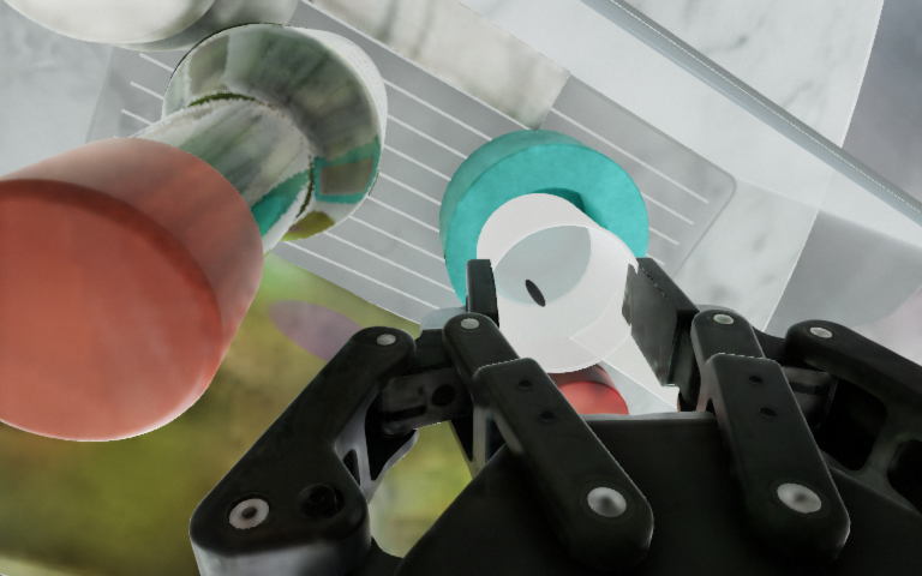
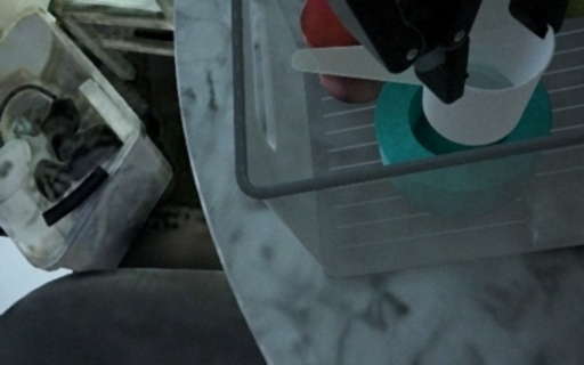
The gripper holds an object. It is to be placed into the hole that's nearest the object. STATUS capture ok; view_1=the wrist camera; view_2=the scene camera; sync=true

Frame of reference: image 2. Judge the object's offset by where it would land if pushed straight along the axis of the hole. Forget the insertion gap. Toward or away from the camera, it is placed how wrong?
Too far away from the camera
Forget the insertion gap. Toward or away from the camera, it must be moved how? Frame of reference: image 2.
Toward the camera
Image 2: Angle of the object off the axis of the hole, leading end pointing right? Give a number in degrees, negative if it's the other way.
-6
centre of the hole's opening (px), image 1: (548, 249)
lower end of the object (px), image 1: (535, 251)
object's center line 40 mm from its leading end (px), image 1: (556, 289)
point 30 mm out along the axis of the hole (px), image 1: (571, 280)
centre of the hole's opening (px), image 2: (460, 113)
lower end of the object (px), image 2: (471, 102)
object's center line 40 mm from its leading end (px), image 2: (486, 51)
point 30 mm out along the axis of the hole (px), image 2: (461, 78)
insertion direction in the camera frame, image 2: [0.23, 0.38, 0.89]
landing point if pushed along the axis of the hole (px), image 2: (471, 106)
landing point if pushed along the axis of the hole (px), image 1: (533, 248)
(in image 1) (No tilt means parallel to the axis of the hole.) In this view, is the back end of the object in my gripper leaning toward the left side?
Yes
